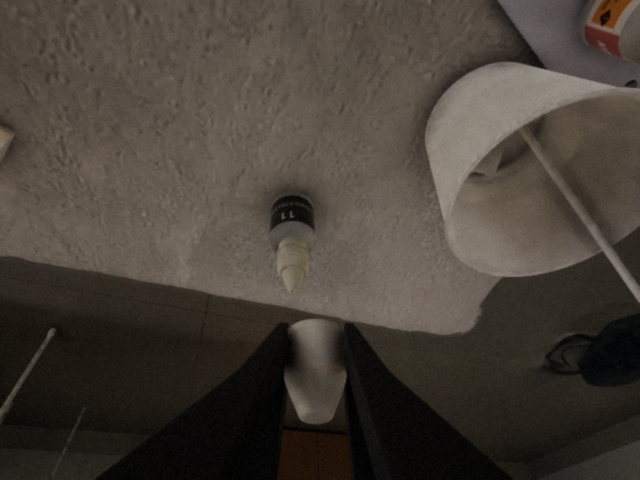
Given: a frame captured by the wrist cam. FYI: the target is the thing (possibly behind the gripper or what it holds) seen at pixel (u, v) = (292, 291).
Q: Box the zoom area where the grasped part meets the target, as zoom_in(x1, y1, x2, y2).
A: zoom_in(170, 140, 440, 410)
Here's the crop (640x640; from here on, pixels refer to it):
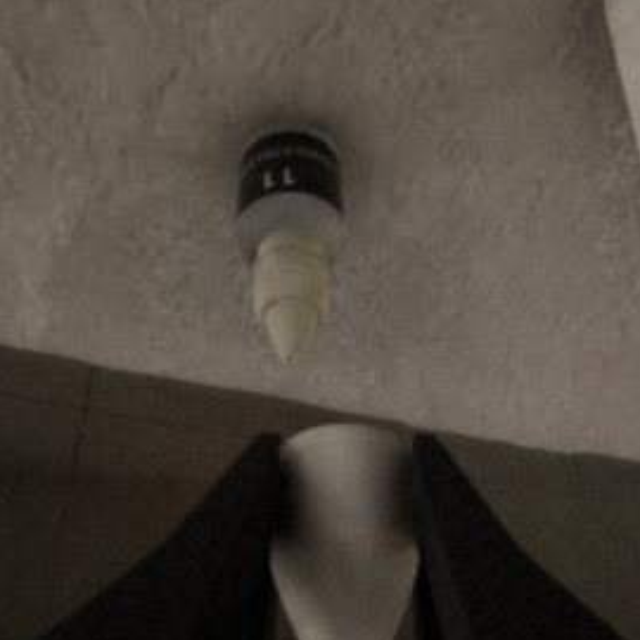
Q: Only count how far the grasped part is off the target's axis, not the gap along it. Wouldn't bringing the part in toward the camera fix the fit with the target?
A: No
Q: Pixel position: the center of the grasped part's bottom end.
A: (343, 463)
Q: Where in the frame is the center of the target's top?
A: (291, 358)
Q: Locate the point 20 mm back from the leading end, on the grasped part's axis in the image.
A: (345, 610)
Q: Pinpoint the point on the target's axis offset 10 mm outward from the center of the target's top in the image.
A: (289, 407)
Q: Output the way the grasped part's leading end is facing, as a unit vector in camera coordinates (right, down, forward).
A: [-0.03, -0.67, 0.74]
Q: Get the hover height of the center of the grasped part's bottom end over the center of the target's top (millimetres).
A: 26.2 mm
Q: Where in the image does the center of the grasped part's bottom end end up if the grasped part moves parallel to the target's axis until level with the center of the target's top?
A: (339, 321)
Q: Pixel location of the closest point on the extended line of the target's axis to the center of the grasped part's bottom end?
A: (287, 499)
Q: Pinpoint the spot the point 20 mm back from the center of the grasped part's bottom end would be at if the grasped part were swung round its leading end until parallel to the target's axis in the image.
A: (346, 610)
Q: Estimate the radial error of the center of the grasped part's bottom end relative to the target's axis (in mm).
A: 12.2 mm
